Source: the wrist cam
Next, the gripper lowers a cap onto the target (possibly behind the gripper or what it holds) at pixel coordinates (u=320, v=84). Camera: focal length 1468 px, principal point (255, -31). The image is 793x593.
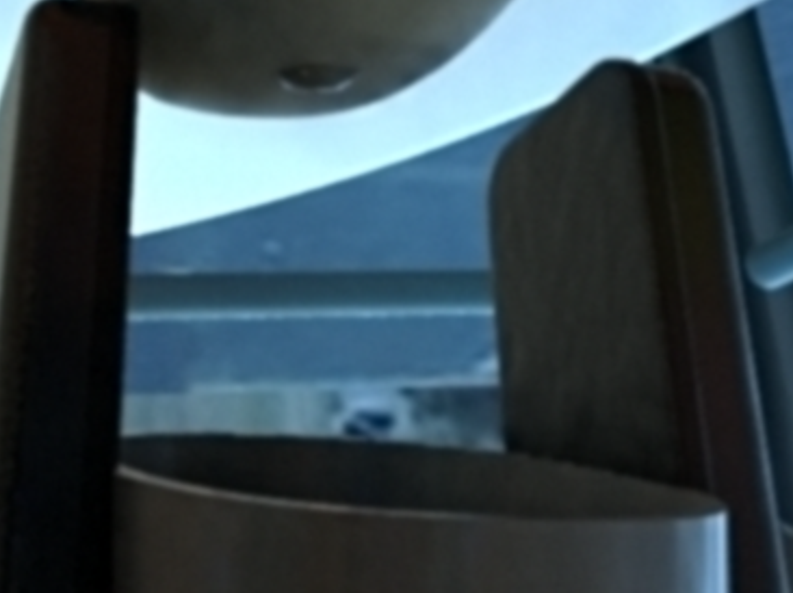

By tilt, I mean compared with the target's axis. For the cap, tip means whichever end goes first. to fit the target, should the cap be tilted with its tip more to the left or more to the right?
left

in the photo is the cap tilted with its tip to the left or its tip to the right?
right

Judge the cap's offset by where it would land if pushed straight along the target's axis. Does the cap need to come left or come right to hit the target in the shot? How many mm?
Left, 0.7 mm

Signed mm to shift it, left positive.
0.7 mm

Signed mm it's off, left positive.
-0.7 mm

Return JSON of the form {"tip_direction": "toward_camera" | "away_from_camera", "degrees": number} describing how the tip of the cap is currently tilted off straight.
{"tip_direction": "toward_camera", "degrees": 11}

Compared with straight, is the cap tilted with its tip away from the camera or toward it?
It's tilted with its tip toward the camera.

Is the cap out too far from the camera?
Yes

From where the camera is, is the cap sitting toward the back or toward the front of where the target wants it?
back

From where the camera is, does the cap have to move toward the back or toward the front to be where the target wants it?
front
